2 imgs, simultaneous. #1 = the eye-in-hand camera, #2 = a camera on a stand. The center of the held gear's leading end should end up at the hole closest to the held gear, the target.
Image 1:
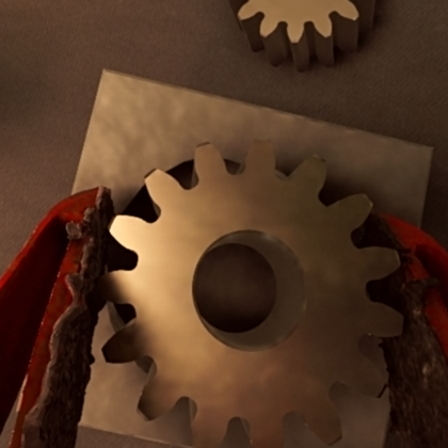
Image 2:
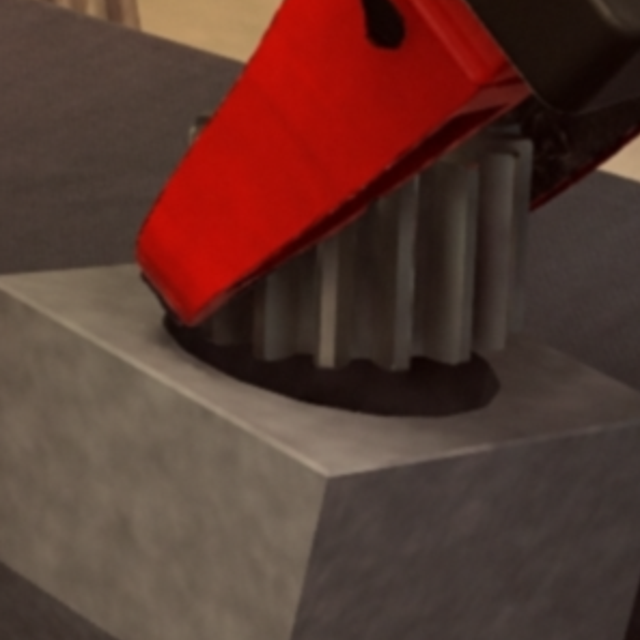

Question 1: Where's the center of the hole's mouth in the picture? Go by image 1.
(222, 274)
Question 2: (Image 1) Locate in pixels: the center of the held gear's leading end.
(233, 287)
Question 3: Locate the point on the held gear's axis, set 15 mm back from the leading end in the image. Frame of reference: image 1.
(242, 288)
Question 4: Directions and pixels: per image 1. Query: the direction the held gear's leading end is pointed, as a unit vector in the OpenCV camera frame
[-0.01, 0.30, 0.96]
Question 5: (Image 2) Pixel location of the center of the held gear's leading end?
(354, 321)
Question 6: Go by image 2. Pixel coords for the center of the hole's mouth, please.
(332, 349)
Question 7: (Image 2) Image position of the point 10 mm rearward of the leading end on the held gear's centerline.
(357, 245)
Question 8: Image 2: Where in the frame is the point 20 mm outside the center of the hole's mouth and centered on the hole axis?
(366, 201)
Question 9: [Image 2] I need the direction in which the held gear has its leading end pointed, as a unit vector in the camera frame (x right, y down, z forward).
[-0.06, 0.96, 0.28]
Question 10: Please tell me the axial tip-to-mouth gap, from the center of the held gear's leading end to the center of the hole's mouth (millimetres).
4.2
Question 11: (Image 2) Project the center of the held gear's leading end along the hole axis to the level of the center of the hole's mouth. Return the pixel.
(347, 351)
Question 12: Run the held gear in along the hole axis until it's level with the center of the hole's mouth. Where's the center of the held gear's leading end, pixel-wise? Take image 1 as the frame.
(230, 282)
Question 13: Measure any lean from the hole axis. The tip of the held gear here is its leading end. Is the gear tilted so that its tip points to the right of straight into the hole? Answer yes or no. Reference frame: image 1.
yes
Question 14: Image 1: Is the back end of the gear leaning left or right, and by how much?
Left, 4.0°
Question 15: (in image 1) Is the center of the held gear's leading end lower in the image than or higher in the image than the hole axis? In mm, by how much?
1.5 mm lower
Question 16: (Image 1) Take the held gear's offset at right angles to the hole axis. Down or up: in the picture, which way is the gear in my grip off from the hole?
down
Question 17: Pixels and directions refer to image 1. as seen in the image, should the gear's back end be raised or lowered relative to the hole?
it should be lowered.
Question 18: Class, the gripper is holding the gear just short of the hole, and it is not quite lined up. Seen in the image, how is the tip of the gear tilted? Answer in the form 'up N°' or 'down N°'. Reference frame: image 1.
down 9.6°
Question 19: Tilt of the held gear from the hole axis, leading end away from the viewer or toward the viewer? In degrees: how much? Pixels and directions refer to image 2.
1.0° toward
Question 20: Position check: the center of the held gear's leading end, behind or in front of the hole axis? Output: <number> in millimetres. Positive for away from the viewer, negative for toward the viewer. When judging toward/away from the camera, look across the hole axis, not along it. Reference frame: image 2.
+0.5
